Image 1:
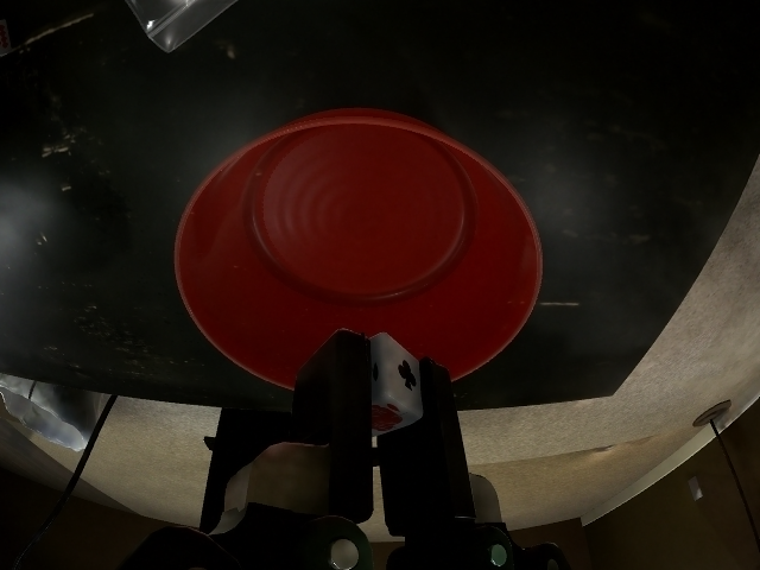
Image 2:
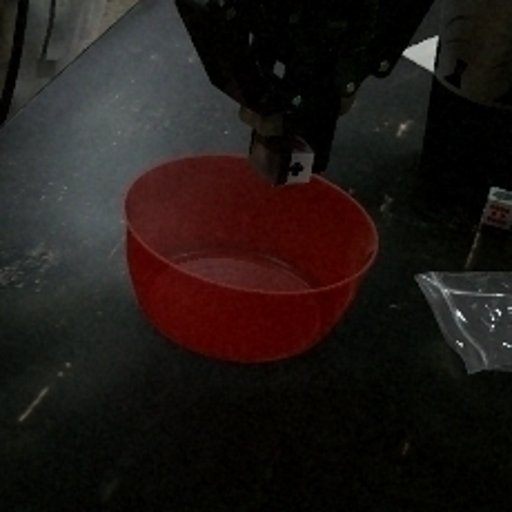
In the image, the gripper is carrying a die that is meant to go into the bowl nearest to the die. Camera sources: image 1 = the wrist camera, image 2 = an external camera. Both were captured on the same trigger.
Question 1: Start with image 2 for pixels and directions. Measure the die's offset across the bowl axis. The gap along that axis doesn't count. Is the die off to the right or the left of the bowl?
It's off to the right.
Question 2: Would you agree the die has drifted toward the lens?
Yes
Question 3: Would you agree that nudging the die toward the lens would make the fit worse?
Yes
